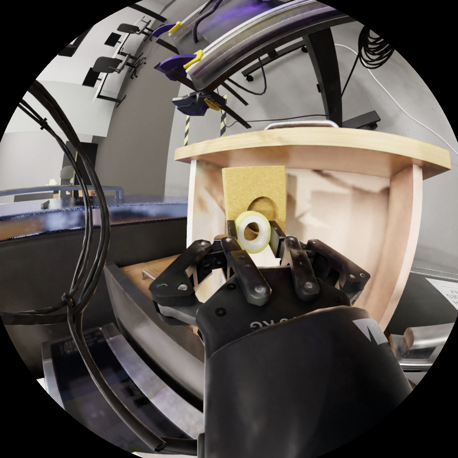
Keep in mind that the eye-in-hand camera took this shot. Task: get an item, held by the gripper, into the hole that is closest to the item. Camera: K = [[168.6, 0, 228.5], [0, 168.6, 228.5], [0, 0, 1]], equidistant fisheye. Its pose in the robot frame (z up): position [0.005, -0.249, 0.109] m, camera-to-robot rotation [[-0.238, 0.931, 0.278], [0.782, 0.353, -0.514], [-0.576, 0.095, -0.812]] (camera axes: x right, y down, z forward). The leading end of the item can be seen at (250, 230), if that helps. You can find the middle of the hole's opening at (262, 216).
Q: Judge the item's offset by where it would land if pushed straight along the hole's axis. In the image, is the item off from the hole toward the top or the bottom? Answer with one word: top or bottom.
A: bottom

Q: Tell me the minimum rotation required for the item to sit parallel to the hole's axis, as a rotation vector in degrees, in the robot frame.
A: [-5, 5, -5]

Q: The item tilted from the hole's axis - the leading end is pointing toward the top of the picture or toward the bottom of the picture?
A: down

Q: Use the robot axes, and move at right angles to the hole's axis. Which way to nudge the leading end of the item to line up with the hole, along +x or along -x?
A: -x

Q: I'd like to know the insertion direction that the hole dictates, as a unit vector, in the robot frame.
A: [0.00, -0.70, -0.72]

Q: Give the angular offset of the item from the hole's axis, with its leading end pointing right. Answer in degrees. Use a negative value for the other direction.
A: 3.7
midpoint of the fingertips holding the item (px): (250, 229)
